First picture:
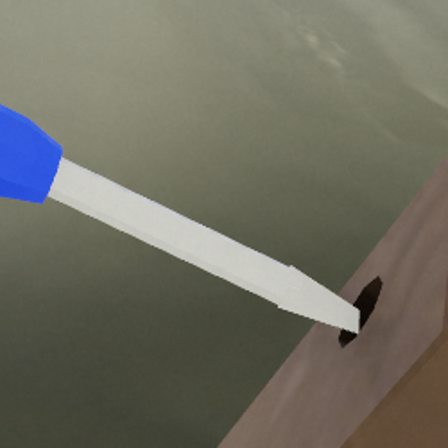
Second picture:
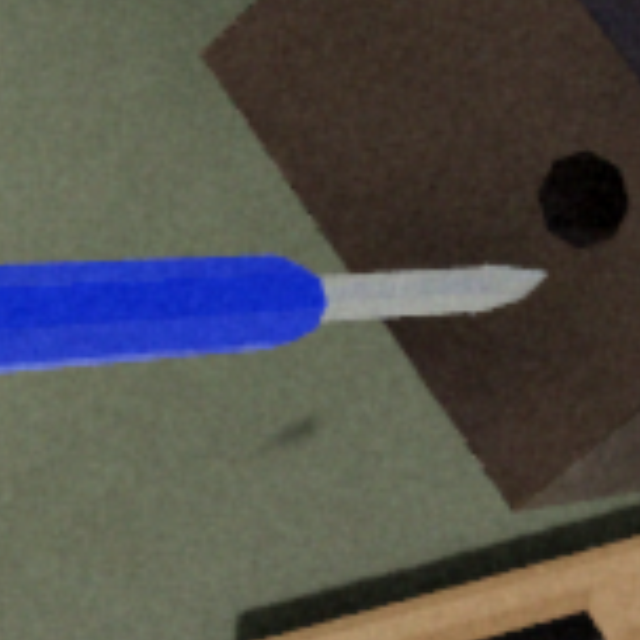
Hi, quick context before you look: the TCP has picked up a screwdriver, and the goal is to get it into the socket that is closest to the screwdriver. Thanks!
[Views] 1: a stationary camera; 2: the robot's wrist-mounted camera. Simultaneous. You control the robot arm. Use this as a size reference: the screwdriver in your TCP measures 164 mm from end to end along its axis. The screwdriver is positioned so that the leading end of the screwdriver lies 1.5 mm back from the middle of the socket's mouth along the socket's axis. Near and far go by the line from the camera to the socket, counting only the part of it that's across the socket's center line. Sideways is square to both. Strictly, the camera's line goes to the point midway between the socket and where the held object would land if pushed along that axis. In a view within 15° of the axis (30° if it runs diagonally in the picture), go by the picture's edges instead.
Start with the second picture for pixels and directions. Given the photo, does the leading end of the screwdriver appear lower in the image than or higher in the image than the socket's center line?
Lower

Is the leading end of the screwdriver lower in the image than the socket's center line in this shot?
Yes

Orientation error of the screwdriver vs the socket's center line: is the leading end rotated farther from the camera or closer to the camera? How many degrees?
Closer, 7°

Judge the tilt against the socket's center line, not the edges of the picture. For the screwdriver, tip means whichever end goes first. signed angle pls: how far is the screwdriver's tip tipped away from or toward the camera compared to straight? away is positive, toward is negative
-7°

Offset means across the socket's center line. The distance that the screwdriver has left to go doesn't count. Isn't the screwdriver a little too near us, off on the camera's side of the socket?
No

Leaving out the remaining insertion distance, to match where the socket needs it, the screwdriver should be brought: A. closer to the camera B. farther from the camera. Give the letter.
A
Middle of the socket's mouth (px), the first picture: [360, 312]
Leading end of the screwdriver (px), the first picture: [359, 321]
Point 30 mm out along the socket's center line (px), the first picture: [47, 114]
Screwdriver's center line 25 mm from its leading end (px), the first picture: [76, 186]
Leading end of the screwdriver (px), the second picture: [535, 285]
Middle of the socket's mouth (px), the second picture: [583, 199]
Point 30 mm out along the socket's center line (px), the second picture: [368, 202]
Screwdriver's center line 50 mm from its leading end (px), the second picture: [63, 314]
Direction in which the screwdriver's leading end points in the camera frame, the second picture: [0.71, -0.01, 0.70]
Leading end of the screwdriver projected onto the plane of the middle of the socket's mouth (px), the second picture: [545, 285]
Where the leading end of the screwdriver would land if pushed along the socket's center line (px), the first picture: [373, 331]

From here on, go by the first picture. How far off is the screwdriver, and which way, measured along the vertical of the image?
0.7 mm toward the bottom

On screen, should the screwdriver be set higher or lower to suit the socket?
higher

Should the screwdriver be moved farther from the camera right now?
Yes

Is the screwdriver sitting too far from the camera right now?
No
